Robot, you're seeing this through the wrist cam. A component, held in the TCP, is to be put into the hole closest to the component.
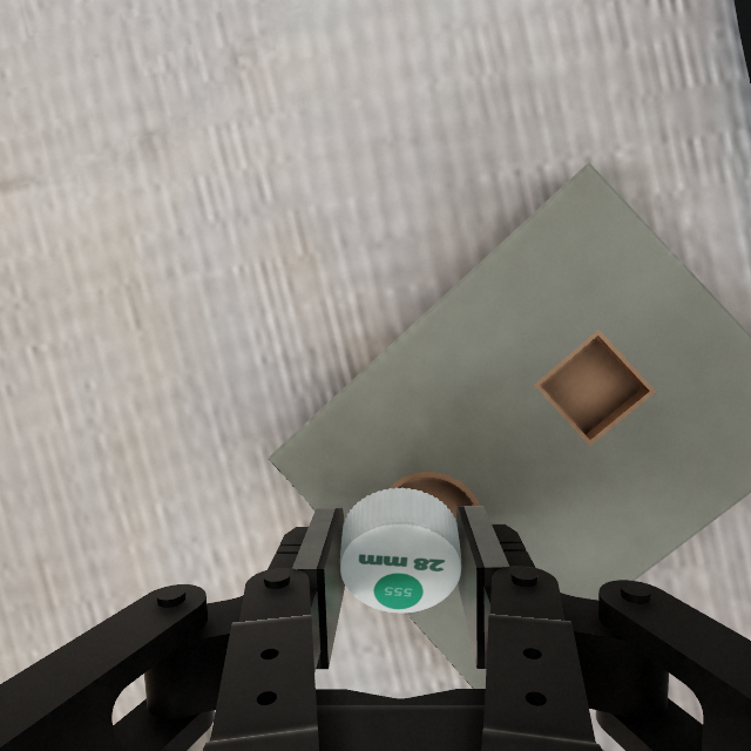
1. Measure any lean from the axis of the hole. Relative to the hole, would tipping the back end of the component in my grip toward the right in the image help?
No
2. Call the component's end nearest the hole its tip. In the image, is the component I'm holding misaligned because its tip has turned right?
No
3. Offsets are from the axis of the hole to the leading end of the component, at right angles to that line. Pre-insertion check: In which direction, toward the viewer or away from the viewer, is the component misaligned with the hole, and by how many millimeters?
Toward the viewer, 7.3 mm
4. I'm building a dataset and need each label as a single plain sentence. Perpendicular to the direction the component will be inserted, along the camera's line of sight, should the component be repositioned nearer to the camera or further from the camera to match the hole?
It should be repositioned further from the camera.
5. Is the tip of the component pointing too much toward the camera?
Yes
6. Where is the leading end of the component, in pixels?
(400, 534)
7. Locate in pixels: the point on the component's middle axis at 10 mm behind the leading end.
(400, 561)
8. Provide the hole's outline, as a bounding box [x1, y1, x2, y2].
[380, 477, 479, 574]
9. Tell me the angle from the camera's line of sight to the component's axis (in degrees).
41
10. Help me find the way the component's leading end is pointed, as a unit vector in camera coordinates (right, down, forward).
[0.03, -0.44, 0.90]
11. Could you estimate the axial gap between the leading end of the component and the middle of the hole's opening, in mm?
31.9
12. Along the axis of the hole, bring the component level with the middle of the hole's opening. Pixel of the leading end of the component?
(410, 498)
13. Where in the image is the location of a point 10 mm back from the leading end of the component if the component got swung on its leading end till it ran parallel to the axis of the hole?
(395, 548)
